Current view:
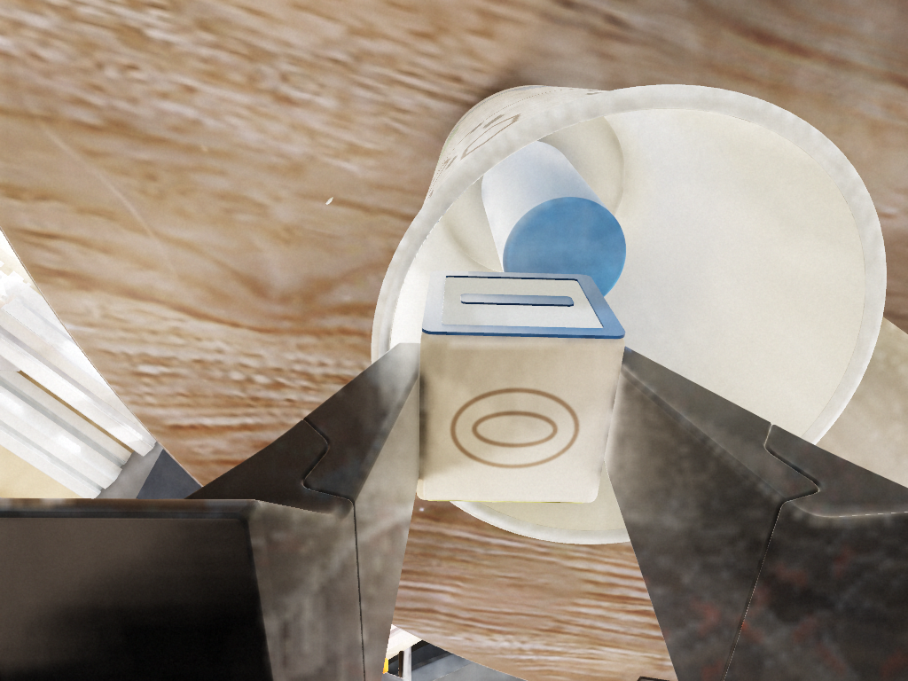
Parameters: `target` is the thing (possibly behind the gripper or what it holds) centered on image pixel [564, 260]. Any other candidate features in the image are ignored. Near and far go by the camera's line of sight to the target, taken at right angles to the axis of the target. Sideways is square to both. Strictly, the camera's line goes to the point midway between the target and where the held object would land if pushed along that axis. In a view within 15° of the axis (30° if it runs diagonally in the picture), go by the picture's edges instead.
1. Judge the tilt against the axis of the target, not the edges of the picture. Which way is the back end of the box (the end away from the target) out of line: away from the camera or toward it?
Toward it

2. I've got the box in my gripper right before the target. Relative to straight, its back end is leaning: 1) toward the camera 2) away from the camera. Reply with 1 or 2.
1

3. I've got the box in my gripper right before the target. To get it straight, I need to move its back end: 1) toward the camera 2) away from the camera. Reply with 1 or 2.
2

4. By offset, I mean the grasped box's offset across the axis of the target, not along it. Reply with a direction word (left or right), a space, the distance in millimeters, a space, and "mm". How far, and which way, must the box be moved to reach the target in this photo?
right 18.6 mm
